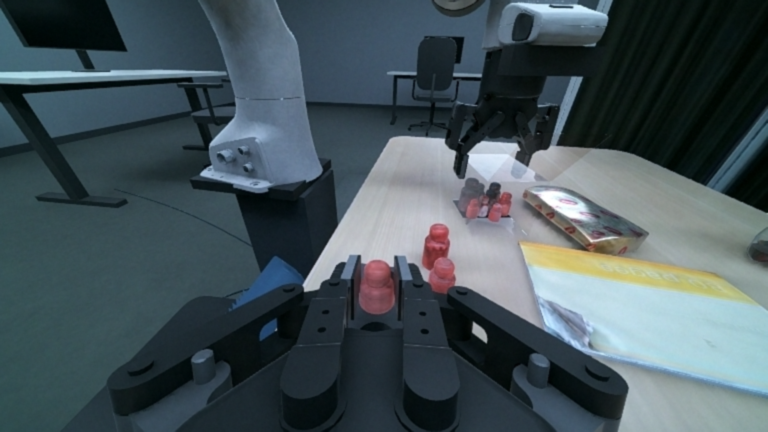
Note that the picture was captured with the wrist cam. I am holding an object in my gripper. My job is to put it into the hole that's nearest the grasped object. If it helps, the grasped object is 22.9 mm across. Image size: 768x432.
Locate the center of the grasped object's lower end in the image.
[376, 300]

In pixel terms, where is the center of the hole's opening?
[375, 340]

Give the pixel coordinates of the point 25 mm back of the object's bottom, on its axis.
[377, 270]

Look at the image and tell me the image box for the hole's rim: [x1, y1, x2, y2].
[354, 321, 396, 362]

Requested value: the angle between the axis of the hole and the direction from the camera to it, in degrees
32°

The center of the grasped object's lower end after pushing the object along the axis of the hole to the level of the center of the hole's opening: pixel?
[376, 326]

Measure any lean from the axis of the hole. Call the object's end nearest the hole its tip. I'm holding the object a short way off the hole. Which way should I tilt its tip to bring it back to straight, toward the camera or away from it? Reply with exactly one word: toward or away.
away

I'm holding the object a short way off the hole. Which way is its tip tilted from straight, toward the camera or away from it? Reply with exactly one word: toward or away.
toward

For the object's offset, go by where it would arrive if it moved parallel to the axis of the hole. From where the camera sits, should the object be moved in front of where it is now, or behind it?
in front
